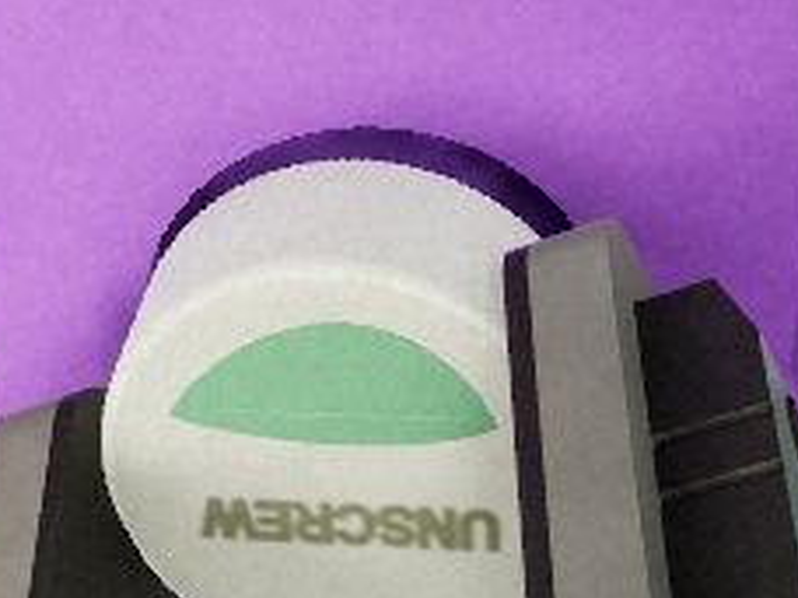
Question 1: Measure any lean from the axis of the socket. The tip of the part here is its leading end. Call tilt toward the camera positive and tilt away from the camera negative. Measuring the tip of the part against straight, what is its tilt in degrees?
-3°
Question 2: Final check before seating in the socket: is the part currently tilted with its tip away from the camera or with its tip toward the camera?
It is tilted with its tip 3° away from the camera.
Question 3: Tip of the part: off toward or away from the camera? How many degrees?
Away, 3°
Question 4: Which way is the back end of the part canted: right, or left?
It's canted left.
